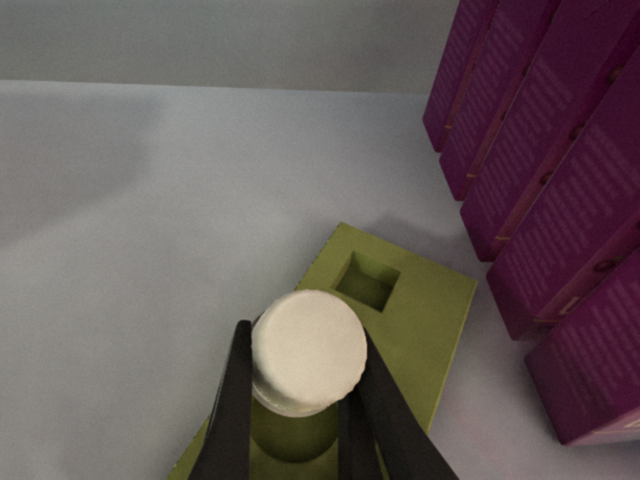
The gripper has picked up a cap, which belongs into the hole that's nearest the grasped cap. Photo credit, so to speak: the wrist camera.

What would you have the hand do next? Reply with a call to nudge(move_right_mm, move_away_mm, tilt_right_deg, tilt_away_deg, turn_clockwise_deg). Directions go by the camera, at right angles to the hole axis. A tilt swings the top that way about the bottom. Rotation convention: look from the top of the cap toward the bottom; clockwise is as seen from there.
nudge(1.8, -4.6, -13, 12, 0)
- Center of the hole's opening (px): (295, 409)
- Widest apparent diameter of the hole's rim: 101 px
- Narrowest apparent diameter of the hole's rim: 98 px
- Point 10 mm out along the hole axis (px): (296, 398)
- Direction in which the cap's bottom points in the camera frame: [-0.30, 0.42, 0.86]
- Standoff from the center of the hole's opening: 31 mm
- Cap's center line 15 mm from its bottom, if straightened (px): (298, 333)
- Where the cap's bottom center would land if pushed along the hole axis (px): (291, 395)
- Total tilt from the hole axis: 18°
